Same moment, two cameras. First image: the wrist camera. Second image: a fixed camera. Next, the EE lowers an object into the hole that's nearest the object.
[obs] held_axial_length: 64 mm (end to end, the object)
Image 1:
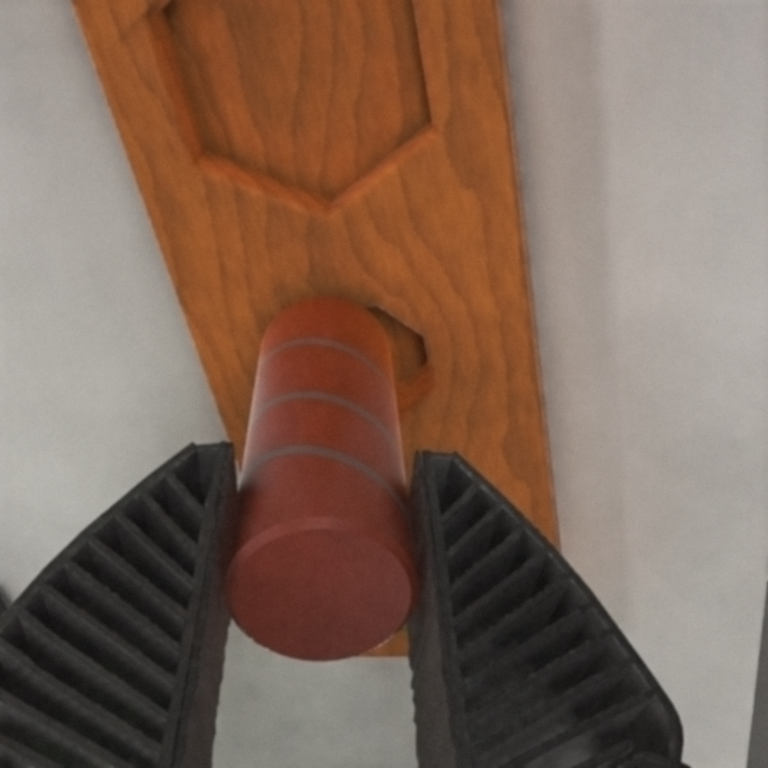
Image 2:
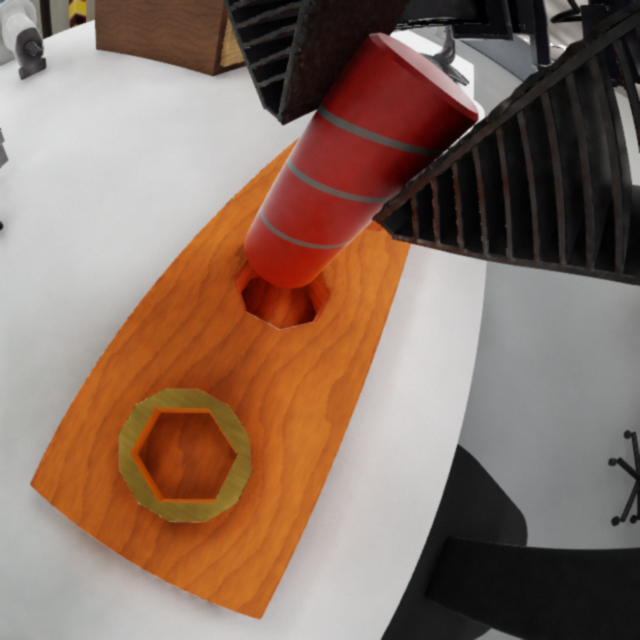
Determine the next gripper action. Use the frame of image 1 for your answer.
Swing the object's rear end 9° to the left and 8° further from the camera, pivoting on its leading end. Shift the object 0.8 cm to the right and 0.4 cm further from the camera. Then slide it straight in.
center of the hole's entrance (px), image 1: [362, 368]
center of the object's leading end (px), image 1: [325, 353]
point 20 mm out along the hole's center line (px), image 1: [344, 431]
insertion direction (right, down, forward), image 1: [0.14, -0.56, 0.81]
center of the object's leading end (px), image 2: [282, 253]
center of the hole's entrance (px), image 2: [284, 285]
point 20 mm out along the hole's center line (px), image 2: [299, 242]
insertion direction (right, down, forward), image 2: [-0.28, 0.43, 0.86]
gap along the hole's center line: 0.4 cm
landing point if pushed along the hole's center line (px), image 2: [279, 262]
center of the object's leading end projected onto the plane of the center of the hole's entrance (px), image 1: [330, 340]
